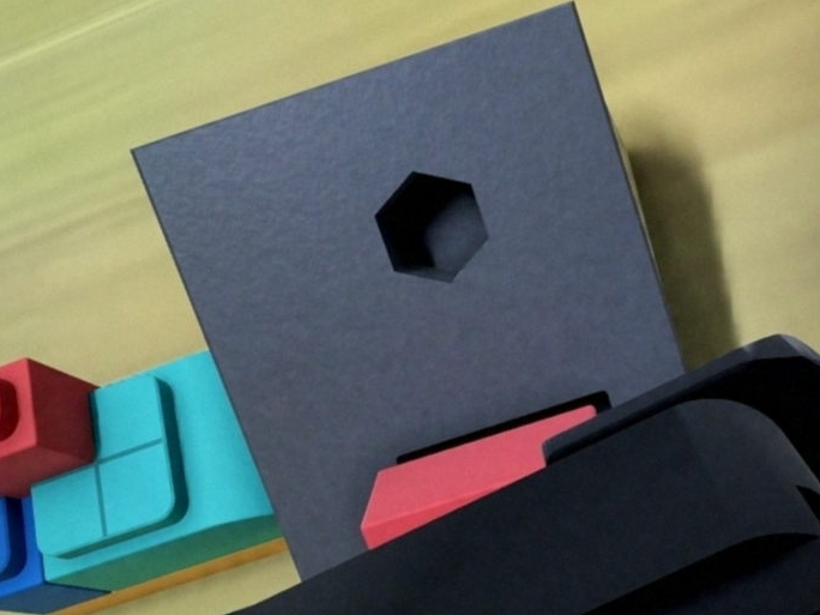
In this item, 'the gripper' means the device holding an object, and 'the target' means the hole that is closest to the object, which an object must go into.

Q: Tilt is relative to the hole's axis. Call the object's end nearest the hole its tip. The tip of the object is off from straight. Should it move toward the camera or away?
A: away
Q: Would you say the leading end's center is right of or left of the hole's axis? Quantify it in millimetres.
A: 2 mm left
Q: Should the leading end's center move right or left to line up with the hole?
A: right
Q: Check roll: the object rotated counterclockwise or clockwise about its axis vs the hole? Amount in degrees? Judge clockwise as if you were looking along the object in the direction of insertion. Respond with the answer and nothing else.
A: 0.4° clockwise
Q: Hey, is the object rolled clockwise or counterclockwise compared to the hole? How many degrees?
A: 0.4° clockwise
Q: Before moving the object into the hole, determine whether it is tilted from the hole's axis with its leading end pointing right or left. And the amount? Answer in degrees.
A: 1.6° left
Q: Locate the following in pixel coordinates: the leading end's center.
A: (502, 487)
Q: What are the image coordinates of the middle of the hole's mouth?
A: (517, 474)
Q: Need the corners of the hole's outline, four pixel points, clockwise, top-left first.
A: (394, 457), (606, 389), (639, 492), (432, 558)
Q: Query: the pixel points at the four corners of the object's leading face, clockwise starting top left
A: (376, 471), (593, 403), (625, 503), (414, 568)
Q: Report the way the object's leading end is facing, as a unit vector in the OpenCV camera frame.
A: [-0.05, -0.28, 0.96]
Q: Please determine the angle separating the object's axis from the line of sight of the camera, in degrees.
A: 21.3
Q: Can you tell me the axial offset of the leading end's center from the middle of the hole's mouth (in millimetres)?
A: 8
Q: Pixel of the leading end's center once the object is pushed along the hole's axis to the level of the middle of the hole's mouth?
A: (504, 472)
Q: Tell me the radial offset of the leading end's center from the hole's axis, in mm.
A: 2
